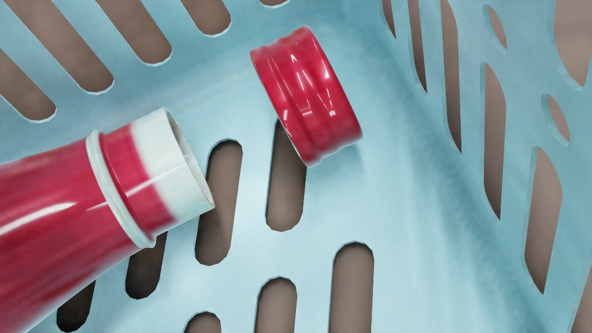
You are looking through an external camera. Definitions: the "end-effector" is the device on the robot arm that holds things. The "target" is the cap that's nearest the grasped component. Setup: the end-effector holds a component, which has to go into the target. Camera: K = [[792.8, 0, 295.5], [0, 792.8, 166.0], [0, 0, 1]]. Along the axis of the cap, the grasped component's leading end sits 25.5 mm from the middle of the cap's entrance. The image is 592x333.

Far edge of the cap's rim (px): (280, 109)
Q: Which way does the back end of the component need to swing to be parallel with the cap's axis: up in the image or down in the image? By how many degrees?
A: 1° down
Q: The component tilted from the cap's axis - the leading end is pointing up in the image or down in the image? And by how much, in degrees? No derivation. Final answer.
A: 1° down
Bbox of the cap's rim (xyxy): [251, 57, 304, 163]
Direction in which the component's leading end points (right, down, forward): [0.90, -0.43, 0.02]
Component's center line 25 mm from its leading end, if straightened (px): (103, 201)
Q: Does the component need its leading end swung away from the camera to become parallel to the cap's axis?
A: No
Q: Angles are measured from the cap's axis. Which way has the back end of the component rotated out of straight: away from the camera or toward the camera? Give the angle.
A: Toward the camera, 5°
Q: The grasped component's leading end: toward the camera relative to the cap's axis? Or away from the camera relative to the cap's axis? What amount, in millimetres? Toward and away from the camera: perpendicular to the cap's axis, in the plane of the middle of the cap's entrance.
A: Hard to tell from this view: somewhere between 5 mm toward and 18 mm away. I'd look again from closer, or from another side.
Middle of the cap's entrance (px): (278, 110)
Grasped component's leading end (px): (189, 157)
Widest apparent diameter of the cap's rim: 118 px
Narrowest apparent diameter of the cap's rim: 6 px
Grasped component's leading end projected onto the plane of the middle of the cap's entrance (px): (279, 111)
